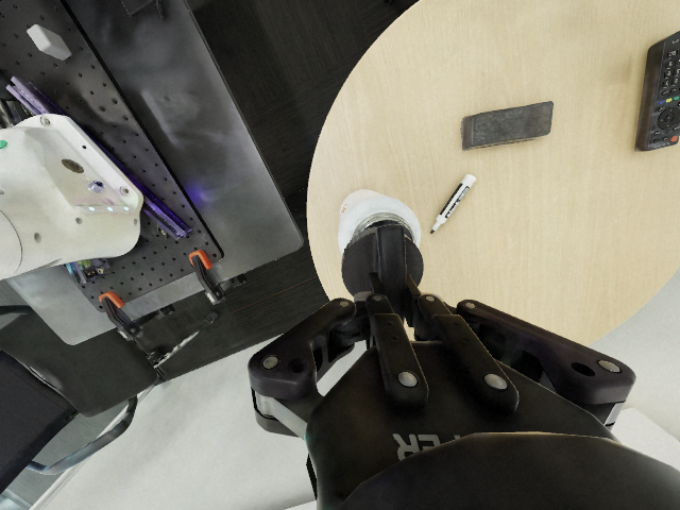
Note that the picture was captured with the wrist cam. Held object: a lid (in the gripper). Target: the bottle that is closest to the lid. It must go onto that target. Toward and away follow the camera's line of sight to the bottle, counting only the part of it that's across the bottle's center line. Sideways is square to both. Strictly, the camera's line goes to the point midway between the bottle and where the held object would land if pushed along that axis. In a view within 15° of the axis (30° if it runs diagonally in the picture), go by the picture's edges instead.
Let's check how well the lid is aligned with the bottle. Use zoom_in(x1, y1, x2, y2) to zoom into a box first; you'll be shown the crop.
zoom_in(290, 190, 450, 350)
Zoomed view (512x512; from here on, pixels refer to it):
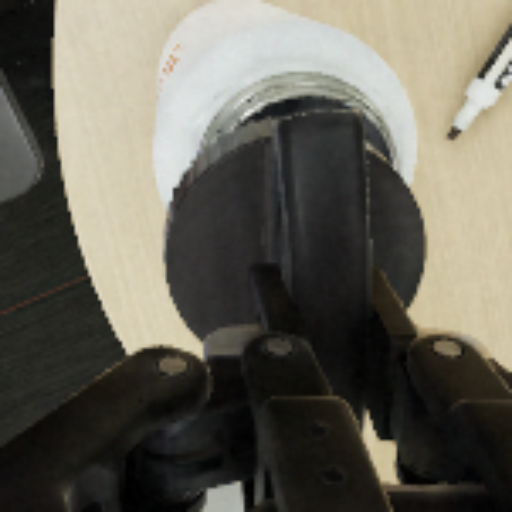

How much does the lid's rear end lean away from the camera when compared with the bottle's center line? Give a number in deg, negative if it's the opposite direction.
0

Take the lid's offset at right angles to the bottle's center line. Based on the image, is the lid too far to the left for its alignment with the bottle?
Yes

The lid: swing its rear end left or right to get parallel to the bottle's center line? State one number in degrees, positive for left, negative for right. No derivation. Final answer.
-1

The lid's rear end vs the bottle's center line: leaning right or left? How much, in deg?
1 degree left

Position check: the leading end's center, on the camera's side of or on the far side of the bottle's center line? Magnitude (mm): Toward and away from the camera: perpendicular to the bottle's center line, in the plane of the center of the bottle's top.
5 mm to the far side

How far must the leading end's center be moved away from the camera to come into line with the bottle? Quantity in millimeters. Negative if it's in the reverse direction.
-5

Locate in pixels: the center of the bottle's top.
(303, 187)

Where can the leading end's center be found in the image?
(282, 231)

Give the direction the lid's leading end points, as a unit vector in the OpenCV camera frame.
[0.01, -0.32, 0.95]

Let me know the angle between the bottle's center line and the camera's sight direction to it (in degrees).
20

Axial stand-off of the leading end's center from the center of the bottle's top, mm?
Can't tell exactly at this size: probably 0 to 17 mm. A closer look would help.

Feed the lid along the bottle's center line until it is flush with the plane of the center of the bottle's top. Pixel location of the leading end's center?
(276, 217)
